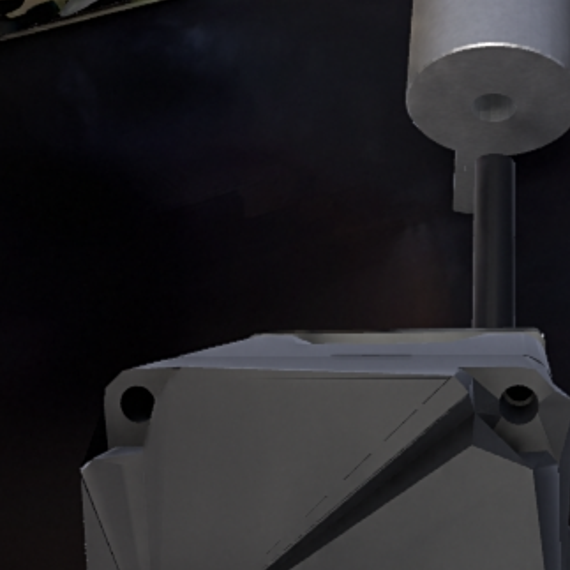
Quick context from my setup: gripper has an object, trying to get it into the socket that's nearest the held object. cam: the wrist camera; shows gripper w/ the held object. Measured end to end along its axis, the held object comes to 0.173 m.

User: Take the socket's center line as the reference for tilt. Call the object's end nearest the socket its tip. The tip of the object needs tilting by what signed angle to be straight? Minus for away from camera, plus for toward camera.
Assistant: -5°
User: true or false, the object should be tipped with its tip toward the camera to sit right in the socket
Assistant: false
